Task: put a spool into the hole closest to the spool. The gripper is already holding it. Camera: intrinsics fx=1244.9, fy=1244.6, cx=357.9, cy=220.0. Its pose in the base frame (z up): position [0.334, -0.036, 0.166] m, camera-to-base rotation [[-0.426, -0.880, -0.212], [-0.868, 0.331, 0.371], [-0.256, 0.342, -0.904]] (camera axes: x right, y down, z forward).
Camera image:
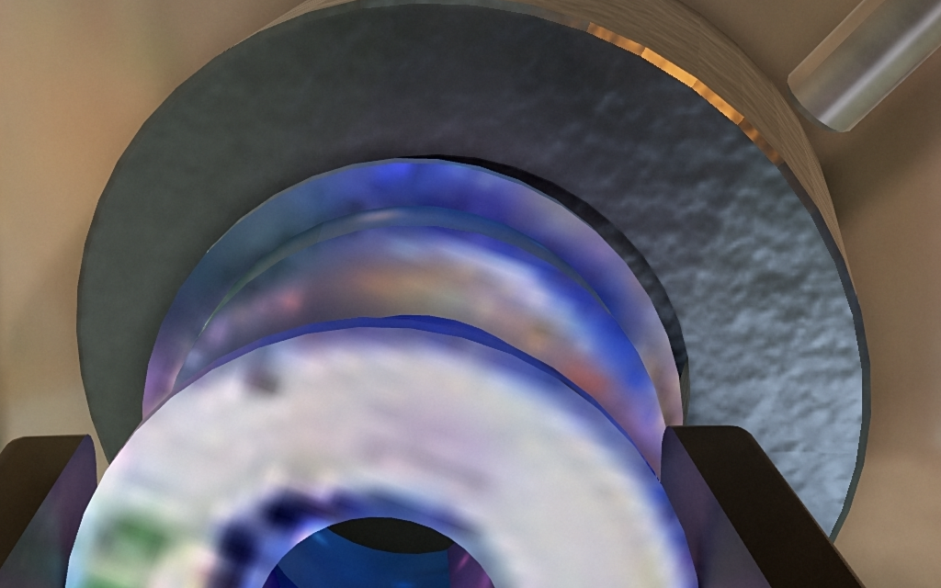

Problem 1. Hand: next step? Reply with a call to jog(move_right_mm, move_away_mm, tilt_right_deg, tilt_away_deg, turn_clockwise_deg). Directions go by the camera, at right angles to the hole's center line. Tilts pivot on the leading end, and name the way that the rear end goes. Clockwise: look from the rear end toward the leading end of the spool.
jog(2.1, 4.7, -7, 16, 0)
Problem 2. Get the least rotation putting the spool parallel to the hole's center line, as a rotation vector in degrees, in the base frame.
[-16, -6, 0]
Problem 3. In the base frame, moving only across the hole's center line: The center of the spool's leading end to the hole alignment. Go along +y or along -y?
+y
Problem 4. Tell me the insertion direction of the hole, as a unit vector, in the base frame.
[0.00, 0.00, -1.00]
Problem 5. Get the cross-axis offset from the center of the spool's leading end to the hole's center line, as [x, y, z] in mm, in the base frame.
[-4.8, 1.8, 0.0]
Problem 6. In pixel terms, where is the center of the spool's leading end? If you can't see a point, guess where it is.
(401, 439)
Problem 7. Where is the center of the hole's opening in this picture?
(440, 395)
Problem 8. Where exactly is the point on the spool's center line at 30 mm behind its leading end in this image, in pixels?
(397, 557)
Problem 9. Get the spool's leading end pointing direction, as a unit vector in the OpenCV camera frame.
[0.04, -0.14, 0.99]
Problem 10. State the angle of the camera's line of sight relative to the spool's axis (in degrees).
18°
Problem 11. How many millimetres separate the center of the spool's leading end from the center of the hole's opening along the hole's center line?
19.4 mm
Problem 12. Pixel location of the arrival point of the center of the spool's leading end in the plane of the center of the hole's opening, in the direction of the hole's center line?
(438, 356)
